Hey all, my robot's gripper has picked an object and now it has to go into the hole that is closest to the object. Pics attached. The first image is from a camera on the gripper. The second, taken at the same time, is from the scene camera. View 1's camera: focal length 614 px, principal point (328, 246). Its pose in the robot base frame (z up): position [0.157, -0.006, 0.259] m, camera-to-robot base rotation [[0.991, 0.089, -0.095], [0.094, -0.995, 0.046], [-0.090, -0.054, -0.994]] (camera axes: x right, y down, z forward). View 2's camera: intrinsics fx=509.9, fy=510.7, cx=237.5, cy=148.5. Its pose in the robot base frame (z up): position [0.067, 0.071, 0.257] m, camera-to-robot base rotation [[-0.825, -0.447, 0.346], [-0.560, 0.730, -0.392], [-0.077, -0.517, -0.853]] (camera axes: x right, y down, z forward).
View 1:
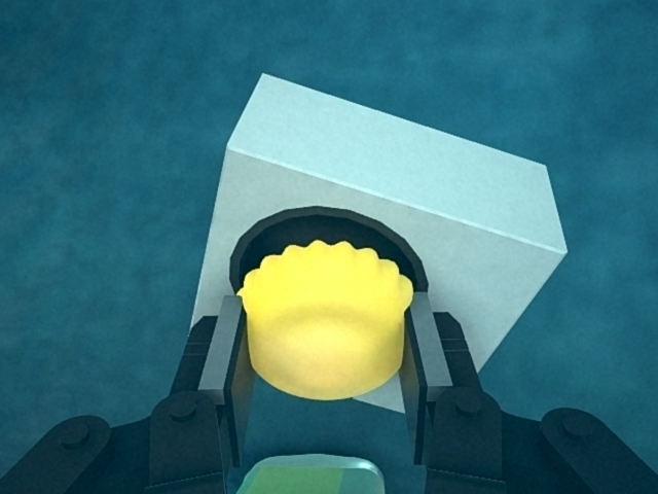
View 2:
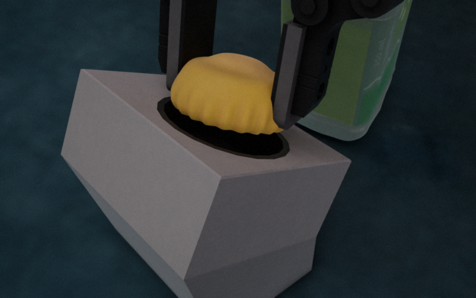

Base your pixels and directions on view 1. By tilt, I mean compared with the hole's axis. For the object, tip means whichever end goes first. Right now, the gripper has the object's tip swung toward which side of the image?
Left

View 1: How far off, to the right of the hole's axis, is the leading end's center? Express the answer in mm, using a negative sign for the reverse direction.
0.6

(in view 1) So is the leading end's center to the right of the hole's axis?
yes

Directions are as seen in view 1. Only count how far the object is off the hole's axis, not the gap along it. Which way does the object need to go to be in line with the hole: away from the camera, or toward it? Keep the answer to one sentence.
It needs to go toward the camera.

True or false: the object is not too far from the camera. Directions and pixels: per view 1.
False

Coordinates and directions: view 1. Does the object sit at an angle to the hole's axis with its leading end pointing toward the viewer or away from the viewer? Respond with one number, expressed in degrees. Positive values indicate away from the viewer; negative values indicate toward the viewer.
1
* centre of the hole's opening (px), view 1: (327, 287)
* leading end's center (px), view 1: (326, 301)
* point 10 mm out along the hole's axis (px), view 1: (321, 314)
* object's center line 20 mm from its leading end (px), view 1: (326, 362)
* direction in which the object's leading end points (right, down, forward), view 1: [0.00, -0.64, 0.76]
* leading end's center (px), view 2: (229, 115)
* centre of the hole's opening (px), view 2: (224, 124)
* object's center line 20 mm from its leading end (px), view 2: (240, 64)
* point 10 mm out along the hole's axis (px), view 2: (233, 101)
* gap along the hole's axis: 3.5 mm
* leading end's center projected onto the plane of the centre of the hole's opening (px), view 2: (226, 123)
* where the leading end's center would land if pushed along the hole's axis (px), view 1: (328, 292)
